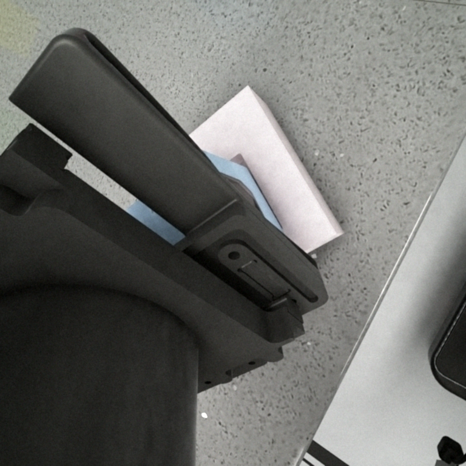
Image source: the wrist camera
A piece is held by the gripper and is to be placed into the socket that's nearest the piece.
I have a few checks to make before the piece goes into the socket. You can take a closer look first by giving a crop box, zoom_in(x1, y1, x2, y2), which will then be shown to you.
zoom_in(80, 60, 370, 350)
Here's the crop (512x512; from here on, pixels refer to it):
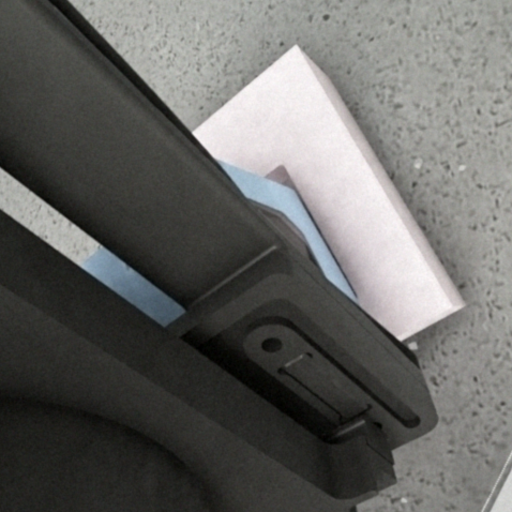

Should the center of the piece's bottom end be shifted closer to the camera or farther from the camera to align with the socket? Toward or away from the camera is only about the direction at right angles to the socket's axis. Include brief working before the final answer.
Leading end at (270, 296), socket at (258, 269)
Gap along the axis ≈ 3.1 mm
Pushed straight in, it lands at (274, 296)
Its miss has a component of 17.2 px closer to the camera
Scale that way ≈ 2.42 px/mm
Offset = 17.2 / 2.42 = 7.1 mm
=> Farther

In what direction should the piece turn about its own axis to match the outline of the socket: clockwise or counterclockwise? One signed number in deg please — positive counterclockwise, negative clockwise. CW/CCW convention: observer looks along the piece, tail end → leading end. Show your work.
Across its leading end, its midline runs from (235, 231) to (307, 364)
Matched to the socket, that would run from (236, 231) to (307, 365)
So it's rolled about 1° counterclockwise
=> -1
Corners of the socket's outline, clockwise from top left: (173, 245), (282, 162), (358, 298), (235, 372)
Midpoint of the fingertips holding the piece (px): (220, 272)
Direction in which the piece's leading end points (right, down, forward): [0.44, -0.02, 0.90]
